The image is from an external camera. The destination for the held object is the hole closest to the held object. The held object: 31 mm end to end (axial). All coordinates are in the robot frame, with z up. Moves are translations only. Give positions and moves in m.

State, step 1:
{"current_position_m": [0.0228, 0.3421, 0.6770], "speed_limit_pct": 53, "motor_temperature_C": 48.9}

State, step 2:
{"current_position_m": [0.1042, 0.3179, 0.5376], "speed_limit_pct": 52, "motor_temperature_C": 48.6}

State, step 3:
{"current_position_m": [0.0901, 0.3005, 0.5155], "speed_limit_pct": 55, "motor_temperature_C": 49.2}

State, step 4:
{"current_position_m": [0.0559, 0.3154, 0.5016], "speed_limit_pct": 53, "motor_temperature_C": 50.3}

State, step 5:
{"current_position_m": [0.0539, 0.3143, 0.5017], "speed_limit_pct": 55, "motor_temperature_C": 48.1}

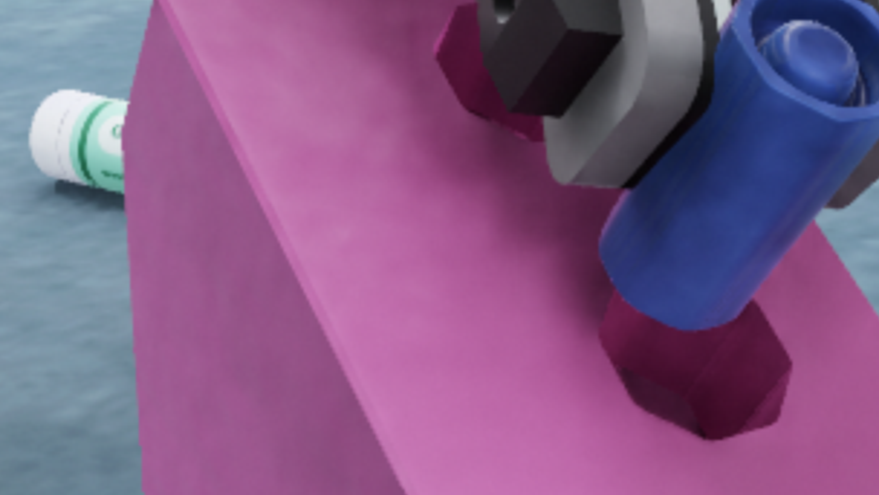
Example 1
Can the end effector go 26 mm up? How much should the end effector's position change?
[0.0000, 0.0000, 0.0260]

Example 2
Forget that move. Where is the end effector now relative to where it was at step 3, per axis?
[-0.0362, 0.0138, -0.0138]
